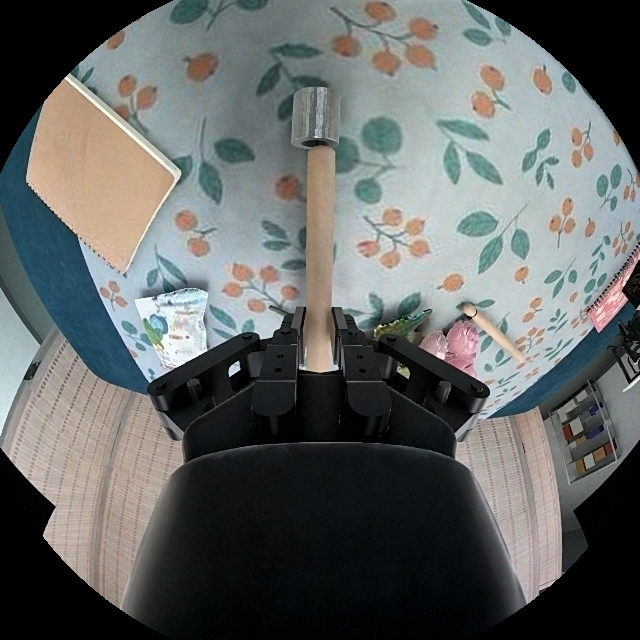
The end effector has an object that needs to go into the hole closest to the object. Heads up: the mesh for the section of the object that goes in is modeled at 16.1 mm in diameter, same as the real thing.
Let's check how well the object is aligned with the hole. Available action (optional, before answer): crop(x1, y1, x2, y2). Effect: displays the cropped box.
crop(260, 100, 380, 220)
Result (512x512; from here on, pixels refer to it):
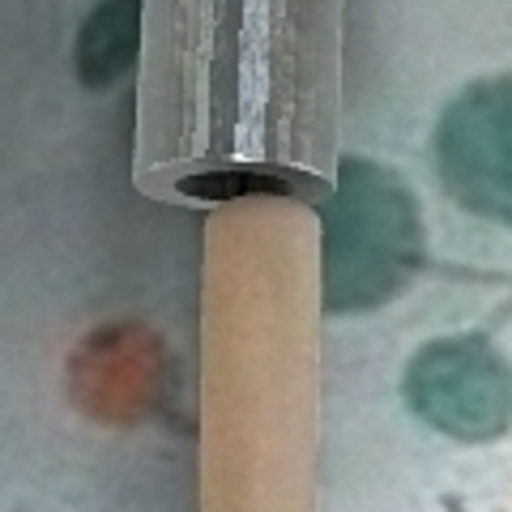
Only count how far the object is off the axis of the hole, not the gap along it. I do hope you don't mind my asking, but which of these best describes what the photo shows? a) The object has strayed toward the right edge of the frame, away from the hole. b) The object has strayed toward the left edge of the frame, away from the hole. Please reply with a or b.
a
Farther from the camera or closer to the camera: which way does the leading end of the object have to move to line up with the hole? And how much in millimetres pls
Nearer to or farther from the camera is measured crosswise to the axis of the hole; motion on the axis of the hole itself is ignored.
Can't tell exactly from this view: somewhere between 7 mm closer and 3 mm farther. I'd look again from closer, or from another side.
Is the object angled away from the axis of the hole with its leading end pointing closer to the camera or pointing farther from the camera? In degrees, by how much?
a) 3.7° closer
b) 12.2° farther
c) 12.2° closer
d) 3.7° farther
d
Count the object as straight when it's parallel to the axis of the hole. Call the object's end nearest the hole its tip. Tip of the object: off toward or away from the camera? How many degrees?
Away, 3.7°
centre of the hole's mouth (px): x=234, y=187
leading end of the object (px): x=263, y=199
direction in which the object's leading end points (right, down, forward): [0.02, -0.93, -0.37]
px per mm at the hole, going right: 7.2
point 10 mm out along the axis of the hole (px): x=232, y=252
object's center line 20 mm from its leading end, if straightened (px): x=258, y=332
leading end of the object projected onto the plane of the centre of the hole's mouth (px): x=264, y=188
